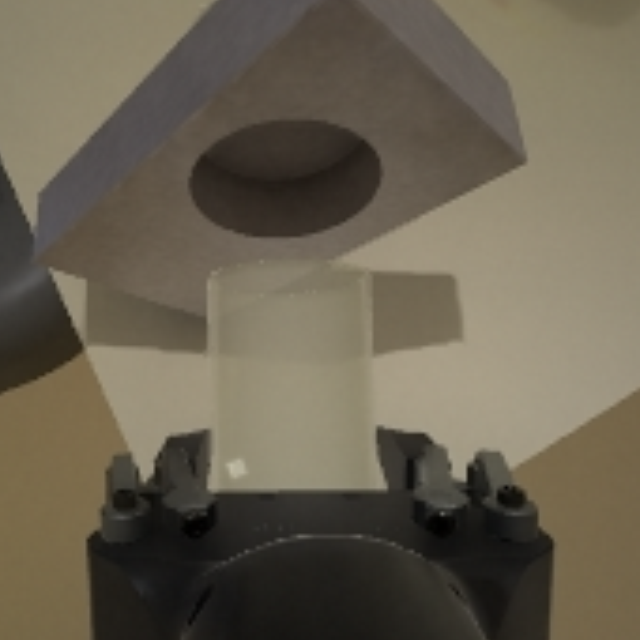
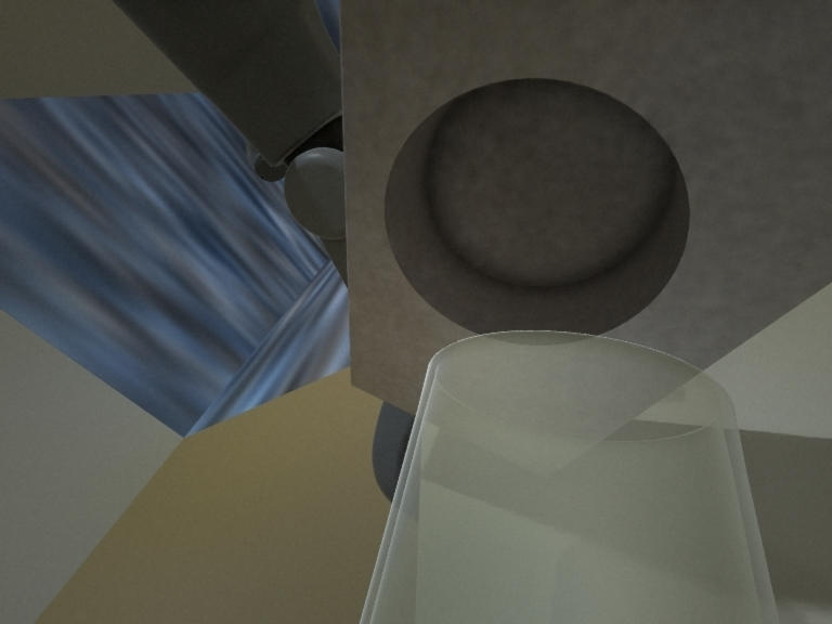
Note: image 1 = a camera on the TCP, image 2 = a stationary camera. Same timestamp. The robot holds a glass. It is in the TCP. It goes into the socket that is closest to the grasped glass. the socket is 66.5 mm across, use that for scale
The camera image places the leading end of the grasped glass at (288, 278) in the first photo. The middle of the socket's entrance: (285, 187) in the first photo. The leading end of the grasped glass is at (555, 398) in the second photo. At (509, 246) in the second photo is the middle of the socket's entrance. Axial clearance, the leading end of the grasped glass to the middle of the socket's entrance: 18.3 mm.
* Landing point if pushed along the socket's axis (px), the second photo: (564, 343)
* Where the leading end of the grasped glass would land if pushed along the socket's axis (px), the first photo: (285, 238)
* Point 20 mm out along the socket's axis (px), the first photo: (288, 237)

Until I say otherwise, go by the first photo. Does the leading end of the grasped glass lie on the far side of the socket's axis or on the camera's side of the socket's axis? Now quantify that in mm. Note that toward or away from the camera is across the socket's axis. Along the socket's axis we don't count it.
Far side, 33.2 mm

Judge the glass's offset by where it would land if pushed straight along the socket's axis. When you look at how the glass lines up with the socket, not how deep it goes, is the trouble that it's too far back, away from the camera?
Yes

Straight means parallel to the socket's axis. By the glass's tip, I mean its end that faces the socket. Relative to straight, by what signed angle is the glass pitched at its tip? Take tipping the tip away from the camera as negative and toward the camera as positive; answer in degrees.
+15°

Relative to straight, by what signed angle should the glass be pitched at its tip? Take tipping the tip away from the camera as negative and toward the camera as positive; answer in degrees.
-15°
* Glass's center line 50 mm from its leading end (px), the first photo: (291, 407)
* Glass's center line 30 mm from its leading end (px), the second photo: (546, 544)

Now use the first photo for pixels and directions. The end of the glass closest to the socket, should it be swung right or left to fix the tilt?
It should be swung left.
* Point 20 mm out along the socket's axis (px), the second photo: (487, 299)
